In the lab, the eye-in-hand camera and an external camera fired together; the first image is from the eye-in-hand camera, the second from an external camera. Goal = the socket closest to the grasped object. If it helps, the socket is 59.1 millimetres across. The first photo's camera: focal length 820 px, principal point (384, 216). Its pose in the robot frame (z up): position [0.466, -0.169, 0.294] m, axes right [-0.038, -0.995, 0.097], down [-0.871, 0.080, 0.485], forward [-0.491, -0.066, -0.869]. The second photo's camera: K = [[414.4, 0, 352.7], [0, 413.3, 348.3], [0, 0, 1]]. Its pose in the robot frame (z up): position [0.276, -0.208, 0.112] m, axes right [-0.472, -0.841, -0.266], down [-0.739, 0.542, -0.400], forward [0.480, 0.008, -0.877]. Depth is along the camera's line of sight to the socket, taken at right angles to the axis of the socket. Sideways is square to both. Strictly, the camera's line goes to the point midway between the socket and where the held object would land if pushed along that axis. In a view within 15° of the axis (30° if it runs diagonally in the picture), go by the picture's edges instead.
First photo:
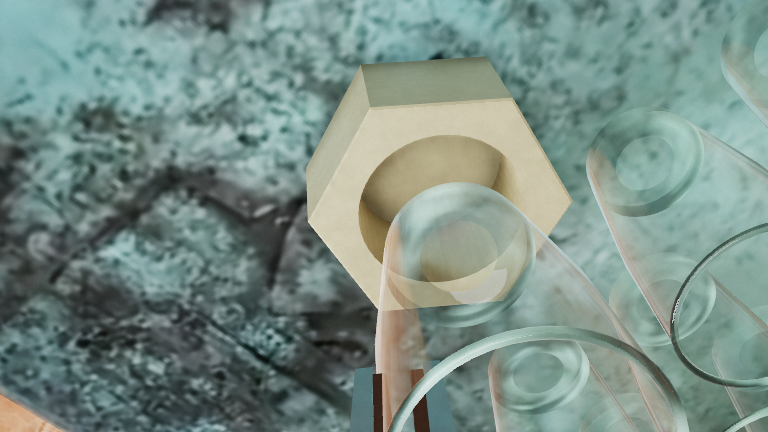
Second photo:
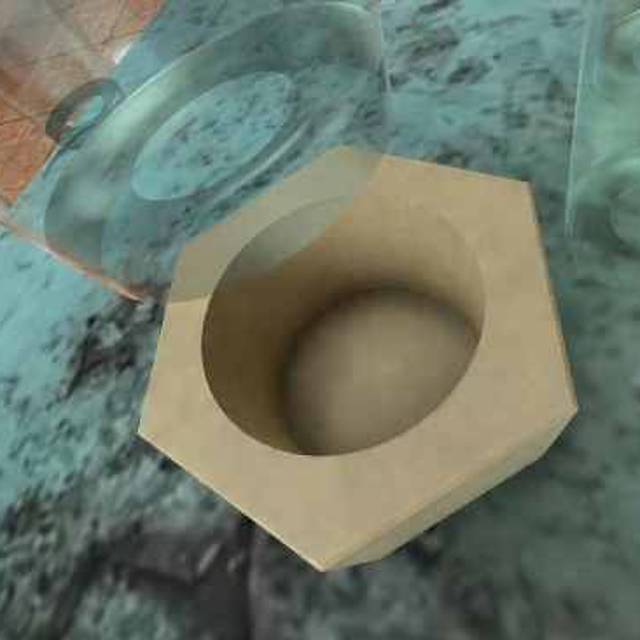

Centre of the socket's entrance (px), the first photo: (442, 212)
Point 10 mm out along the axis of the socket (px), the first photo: (446, 226)
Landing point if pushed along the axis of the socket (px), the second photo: (317, 293)
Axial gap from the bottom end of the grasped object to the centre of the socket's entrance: 33.0 mm
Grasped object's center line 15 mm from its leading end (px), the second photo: (156, 53)
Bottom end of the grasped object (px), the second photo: (235, 169)
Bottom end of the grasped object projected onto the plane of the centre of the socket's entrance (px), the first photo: (439, 200)
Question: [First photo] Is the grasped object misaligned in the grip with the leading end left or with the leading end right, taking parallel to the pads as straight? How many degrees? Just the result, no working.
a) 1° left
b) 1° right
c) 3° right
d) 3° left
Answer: d
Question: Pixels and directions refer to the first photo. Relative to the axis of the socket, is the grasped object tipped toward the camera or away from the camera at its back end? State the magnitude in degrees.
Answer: Toward, 8°
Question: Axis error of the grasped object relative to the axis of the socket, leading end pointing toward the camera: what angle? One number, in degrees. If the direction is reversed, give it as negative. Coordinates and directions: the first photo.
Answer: -8
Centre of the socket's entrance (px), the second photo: (331, 307)
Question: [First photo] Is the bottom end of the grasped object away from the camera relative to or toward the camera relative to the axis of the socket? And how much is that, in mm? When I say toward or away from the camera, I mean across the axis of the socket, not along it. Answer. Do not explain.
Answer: Toward, 4.8 mm
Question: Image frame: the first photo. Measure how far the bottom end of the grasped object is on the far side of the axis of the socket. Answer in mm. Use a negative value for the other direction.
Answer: -4.8
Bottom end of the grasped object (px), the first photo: (456, 249)
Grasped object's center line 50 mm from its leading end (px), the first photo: (485, 326)
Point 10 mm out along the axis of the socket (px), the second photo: (314, 280)
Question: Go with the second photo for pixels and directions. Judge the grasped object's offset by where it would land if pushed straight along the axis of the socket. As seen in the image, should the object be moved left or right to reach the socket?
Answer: Right
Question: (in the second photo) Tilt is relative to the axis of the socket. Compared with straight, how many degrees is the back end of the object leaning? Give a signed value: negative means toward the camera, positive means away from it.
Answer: +8°
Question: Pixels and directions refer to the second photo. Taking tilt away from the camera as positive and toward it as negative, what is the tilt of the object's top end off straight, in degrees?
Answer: +8°
